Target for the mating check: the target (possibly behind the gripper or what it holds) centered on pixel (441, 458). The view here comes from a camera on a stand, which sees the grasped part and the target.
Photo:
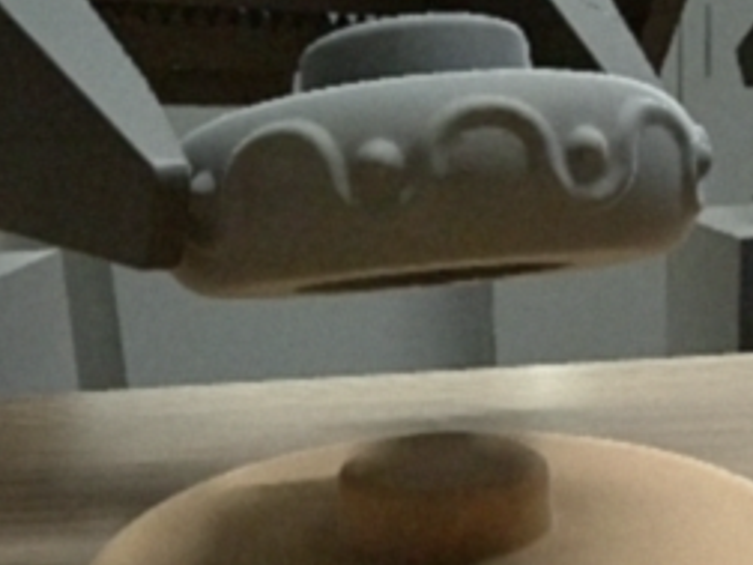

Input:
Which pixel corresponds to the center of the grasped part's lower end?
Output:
x=432, y=278

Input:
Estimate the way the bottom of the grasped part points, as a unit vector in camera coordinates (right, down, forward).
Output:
[0.09, 1.00, 0.04]

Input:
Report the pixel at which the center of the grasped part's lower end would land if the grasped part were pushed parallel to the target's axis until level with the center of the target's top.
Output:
x=442, y=468

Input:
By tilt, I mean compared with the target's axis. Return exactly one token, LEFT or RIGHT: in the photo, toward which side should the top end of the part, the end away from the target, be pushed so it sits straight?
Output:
RIGHT

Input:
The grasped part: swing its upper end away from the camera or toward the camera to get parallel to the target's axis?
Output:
toward

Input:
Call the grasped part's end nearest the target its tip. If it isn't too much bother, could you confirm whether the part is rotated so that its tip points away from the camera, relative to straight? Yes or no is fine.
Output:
No

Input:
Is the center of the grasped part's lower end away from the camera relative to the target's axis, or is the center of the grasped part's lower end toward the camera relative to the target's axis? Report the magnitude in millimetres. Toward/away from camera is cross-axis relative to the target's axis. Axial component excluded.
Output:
toward, 4 mm

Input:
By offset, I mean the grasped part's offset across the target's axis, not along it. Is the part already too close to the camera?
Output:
Yes
